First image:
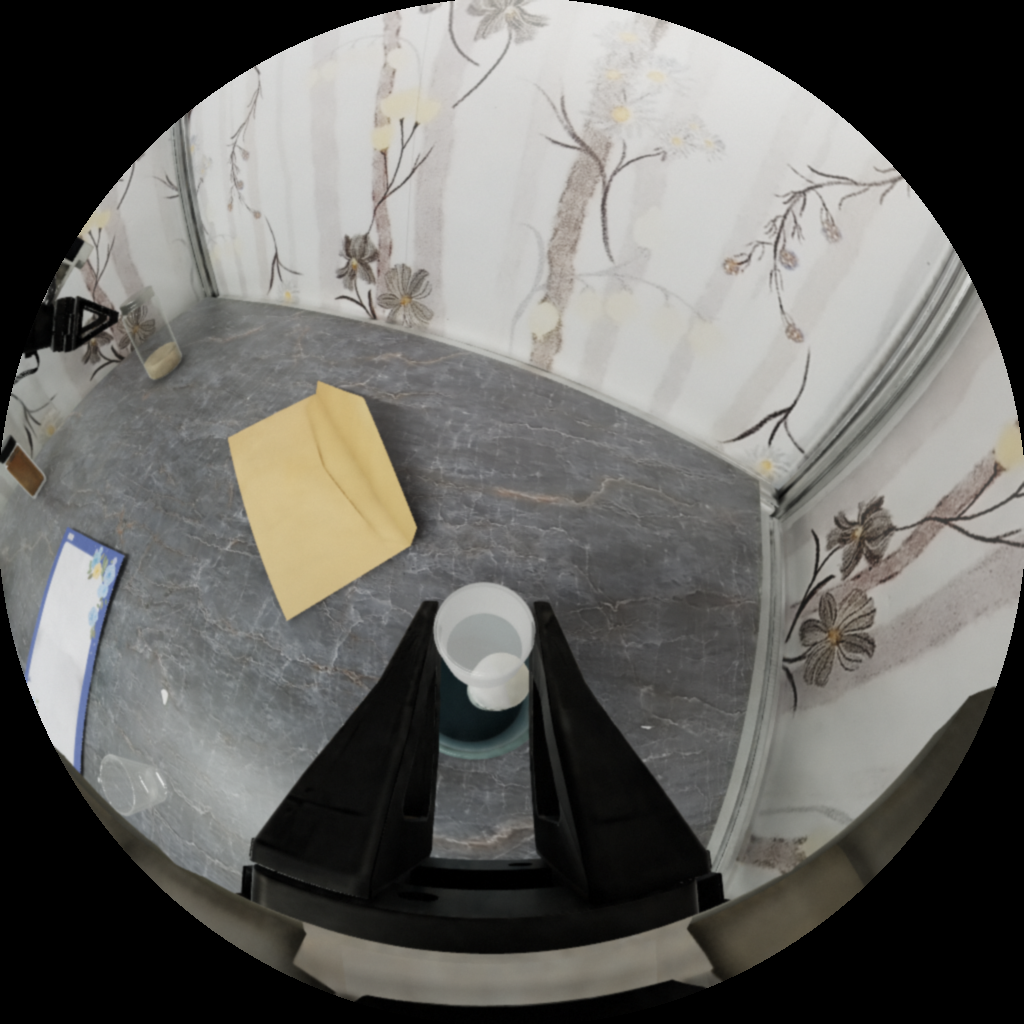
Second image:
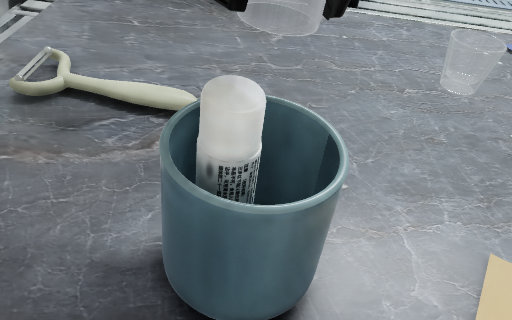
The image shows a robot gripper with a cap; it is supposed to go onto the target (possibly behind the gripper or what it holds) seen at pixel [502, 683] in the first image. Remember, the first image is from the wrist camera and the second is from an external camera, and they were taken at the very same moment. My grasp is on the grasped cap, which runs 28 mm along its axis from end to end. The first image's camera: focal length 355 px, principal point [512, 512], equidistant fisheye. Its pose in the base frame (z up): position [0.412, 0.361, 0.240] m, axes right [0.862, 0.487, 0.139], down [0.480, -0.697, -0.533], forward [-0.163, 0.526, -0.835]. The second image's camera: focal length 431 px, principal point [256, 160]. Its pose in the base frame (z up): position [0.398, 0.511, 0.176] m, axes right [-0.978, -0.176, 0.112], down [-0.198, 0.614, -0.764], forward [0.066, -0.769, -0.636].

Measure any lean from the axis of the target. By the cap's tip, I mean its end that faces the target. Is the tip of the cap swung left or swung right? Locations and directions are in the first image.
It's swung right.

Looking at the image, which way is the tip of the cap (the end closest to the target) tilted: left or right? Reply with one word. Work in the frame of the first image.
right

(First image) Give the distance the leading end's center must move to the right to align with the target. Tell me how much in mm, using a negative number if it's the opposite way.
9

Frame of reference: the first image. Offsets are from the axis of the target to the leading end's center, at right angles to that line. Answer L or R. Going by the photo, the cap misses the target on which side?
L

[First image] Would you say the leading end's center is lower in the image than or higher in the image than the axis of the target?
Higher

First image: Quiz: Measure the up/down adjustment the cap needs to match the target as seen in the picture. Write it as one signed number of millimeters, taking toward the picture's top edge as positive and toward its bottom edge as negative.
-9 mm

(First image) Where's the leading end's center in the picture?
[484, 649]

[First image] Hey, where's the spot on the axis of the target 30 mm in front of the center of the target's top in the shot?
[514, 675]

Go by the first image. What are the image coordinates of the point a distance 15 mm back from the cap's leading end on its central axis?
[484, 639]

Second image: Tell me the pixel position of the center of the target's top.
[234, 83]

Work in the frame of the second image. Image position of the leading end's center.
[277, 18]

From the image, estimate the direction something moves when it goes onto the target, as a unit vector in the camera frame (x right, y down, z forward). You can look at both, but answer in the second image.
[-0.11, 0.76, 0.64]

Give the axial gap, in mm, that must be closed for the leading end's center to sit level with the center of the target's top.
27 mm

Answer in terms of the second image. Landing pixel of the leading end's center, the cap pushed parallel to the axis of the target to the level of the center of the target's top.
[266, 94]

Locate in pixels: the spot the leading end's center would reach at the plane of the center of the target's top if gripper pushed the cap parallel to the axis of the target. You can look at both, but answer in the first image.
[479, 661]

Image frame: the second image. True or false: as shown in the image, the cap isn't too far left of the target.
True

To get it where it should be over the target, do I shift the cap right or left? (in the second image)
left
